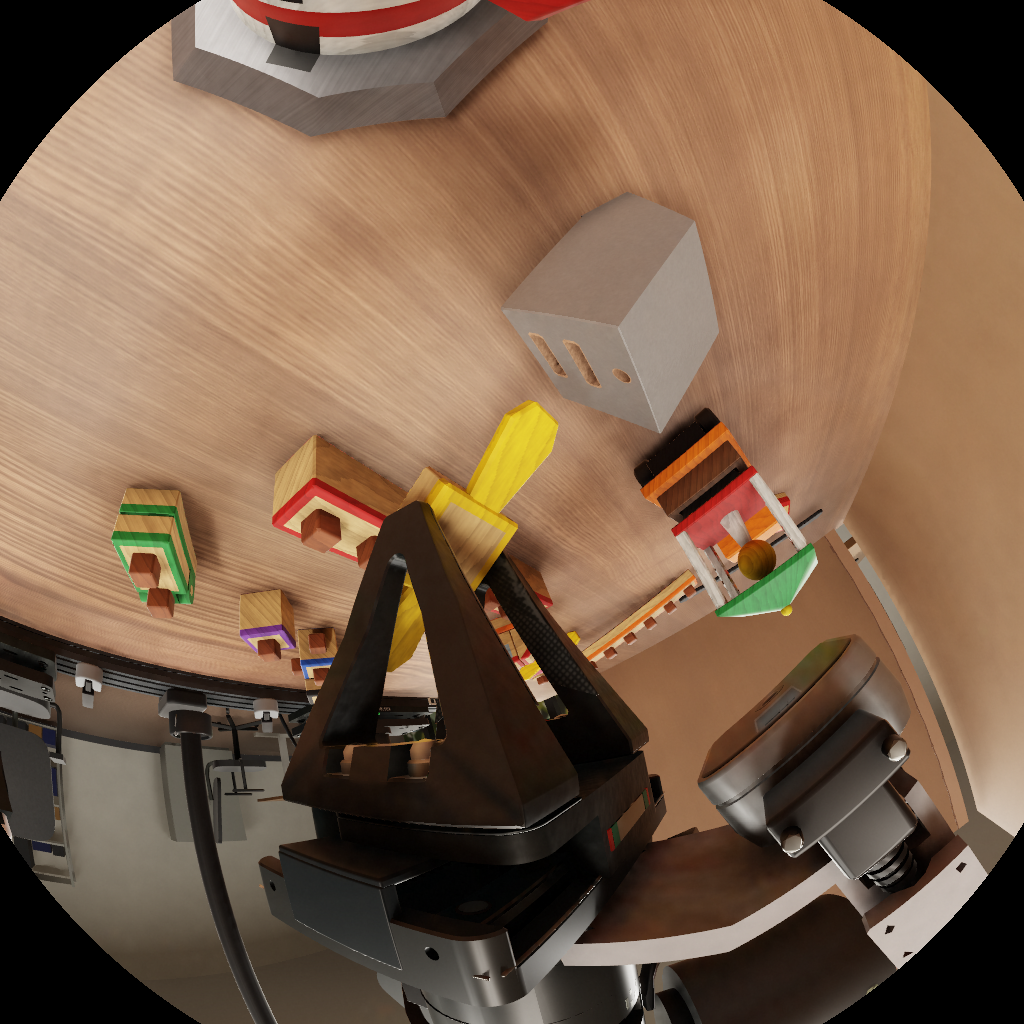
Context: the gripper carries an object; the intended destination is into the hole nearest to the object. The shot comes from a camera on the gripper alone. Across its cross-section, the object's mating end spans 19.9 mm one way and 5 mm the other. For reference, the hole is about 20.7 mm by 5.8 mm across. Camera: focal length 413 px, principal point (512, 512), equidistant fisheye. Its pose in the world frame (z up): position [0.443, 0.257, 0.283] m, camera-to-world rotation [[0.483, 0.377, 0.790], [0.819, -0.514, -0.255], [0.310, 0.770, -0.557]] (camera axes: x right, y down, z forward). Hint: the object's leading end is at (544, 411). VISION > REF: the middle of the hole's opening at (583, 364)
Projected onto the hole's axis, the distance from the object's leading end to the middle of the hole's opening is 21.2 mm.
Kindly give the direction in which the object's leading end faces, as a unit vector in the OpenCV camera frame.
[0.56, -0.83, -0.04]
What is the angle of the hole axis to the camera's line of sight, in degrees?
65°
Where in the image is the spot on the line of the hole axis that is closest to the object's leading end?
(546, 416)
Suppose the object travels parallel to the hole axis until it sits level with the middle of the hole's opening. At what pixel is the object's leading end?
(582, 358)
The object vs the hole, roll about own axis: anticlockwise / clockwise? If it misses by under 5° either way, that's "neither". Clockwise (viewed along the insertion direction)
Anticlockwise
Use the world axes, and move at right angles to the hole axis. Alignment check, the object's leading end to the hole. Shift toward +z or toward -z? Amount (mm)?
-z, 1 mm
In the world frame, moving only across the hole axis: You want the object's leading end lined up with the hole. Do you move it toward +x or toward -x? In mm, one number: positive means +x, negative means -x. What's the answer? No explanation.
+4
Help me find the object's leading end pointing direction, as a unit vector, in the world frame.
[-0.07, 0.89, -0.44]
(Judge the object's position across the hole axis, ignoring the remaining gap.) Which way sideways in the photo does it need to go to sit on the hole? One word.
right
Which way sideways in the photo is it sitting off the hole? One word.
left
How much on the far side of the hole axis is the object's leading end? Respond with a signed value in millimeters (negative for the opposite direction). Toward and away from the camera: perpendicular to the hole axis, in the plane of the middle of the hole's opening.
-4
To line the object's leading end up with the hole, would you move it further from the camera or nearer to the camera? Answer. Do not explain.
Further
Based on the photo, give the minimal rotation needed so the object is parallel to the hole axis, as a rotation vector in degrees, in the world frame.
[-3, -2, -3]
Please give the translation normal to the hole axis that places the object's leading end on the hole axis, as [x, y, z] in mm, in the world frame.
[3.5, -0.7, -1.2]
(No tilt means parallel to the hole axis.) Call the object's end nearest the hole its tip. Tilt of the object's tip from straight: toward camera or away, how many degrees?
Toward, 5°
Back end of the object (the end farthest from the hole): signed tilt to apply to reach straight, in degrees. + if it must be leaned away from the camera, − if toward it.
-5°
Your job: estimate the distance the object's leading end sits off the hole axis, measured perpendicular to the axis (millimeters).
4 mm
